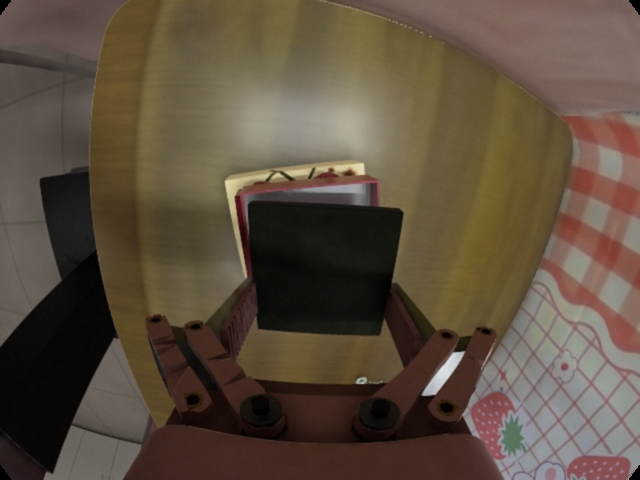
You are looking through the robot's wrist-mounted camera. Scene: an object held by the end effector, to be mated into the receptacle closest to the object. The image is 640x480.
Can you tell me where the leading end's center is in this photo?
[322, 272]
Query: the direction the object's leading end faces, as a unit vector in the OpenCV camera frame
[0.04, -0.39, 0.92]
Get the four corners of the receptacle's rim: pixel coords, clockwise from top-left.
[242, 194], [377, 182], [374, 297], [263, 314]
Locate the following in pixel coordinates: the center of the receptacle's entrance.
[316, 253]
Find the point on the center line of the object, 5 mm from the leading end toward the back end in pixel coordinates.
[322, 277]
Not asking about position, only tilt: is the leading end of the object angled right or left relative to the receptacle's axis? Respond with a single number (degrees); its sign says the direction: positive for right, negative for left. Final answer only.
12
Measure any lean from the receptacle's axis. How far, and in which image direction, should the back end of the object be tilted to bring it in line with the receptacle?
12° to the right
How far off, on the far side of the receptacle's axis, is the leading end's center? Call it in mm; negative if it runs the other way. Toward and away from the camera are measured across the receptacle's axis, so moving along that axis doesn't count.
3.5
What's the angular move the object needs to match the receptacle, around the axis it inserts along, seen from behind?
6 degrees counterclockwise
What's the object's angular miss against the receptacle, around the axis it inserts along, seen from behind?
6 degrees clockwise
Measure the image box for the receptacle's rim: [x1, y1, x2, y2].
[242, 182, 377, 314]
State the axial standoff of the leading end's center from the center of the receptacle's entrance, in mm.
18.5 mm
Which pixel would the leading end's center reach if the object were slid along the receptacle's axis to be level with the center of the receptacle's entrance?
[316, 258]
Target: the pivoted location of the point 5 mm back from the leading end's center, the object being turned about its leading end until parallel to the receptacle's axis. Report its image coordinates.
[323, 277]
